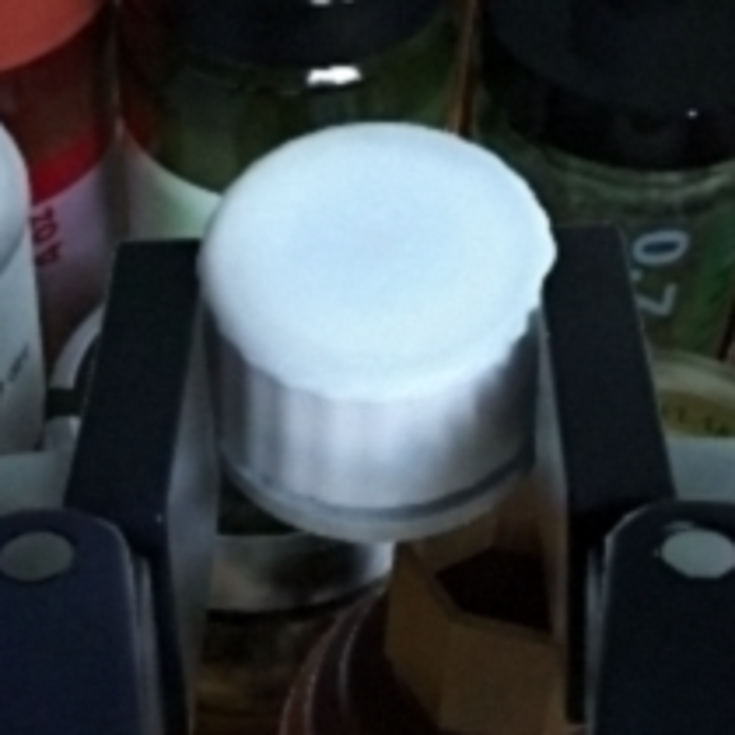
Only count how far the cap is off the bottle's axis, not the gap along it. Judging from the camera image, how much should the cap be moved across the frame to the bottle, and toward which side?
14 mm toward the right
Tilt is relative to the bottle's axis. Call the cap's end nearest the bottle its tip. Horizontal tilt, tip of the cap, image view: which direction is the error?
Right
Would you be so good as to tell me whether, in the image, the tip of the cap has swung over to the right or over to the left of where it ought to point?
It has swung 3° over to the right.
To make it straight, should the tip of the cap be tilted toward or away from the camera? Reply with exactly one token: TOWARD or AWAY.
TOWARD
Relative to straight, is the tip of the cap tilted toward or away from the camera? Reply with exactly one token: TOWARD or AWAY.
AWAY
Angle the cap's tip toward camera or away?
toward
